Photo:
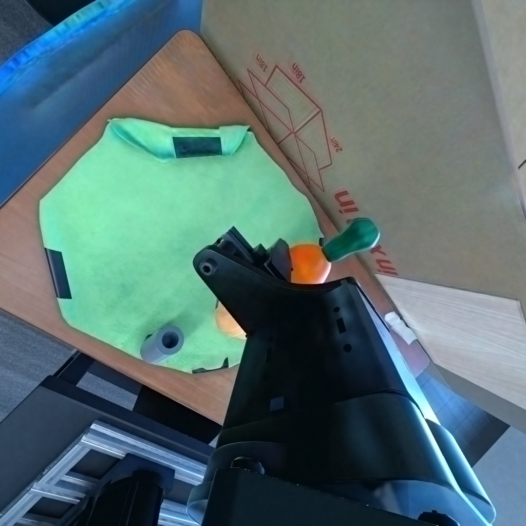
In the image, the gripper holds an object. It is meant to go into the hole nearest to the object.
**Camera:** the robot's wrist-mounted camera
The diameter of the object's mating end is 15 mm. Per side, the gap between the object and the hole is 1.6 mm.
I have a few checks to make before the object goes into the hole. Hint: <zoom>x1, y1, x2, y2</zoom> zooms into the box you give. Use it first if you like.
<zoom>130, 260, 260, 390</zoom>
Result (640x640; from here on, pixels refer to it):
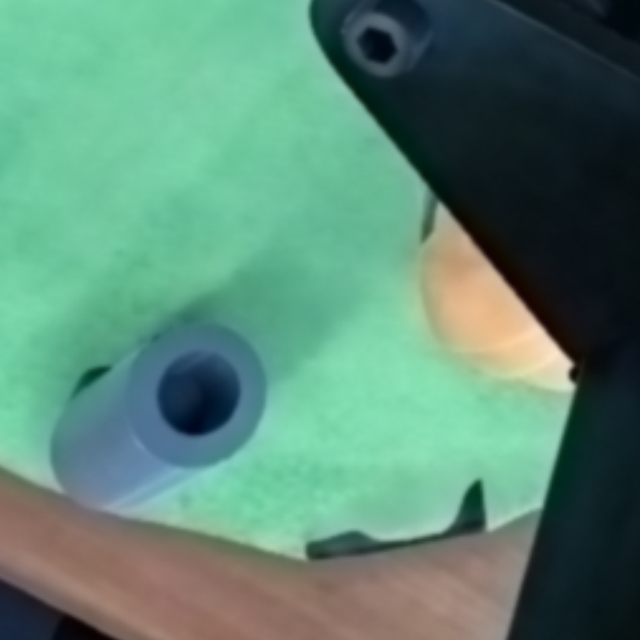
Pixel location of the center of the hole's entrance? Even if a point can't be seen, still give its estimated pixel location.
(199, 392)
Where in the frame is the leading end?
(479, 242)
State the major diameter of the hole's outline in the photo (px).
87
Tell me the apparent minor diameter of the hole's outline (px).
81
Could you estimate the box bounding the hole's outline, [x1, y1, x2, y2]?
[157, 350, 240, 435]
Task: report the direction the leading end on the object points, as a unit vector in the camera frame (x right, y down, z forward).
[-0.71, 0.49, 0.51]
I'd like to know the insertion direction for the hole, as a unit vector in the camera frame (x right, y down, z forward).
[-0.70, 0.49, 0.52]
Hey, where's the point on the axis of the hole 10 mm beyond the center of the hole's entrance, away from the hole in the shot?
(220, 379)
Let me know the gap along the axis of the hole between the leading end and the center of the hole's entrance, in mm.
96.8
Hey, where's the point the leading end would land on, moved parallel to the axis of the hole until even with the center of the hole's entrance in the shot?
(217, 398)
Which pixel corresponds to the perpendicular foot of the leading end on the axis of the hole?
(459, 232)
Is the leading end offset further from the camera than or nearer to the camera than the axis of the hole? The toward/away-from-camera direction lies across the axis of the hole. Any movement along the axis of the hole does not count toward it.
further
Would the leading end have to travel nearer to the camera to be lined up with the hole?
yes
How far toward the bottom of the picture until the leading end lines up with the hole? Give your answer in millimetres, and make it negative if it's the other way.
-3.3
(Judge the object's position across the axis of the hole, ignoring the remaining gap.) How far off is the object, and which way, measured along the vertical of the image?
3.3 mm toward the bottom
